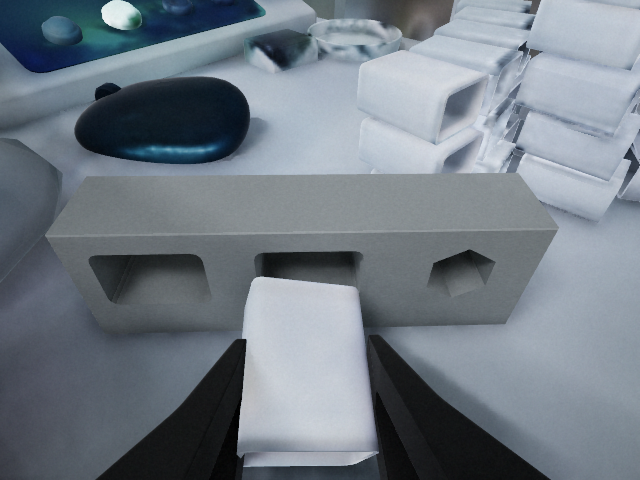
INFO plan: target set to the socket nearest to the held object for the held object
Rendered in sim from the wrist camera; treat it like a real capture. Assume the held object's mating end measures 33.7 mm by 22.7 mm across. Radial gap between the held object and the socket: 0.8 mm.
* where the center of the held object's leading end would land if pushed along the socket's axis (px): (300, 278)
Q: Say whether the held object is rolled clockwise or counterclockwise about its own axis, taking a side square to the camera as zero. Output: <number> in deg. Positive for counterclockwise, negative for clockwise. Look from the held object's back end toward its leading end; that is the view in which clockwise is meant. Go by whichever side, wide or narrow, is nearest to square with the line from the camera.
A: -14
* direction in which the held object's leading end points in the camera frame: [-0.04, -0.80, 0.60]
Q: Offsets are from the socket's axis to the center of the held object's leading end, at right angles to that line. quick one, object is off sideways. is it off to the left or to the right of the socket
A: to the left
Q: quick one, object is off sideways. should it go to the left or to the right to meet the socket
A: to the right
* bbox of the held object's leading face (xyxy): [243, 273, 361, 317]
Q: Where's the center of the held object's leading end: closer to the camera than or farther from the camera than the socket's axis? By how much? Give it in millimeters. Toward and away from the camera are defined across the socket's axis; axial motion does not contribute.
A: farther, 0.5 mm
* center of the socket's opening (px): (309, 277)
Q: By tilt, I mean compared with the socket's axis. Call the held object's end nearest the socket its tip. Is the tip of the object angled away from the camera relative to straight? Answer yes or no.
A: no
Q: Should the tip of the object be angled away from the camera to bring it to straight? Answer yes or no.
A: yes
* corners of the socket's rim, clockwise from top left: (253, 252), (364, 250), (358, 299), (259, 301)
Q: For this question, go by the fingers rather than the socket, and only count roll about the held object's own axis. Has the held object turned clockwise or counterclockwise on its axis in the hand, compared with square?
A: clockwise
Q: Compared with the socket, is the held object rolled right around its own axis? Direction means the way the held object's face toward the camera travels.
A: yes
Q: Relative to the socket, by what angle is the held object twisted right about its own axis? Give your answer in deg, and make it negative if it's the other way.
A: 14
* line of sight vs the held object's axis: 61 degrees
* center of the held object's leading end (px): (300, 297)
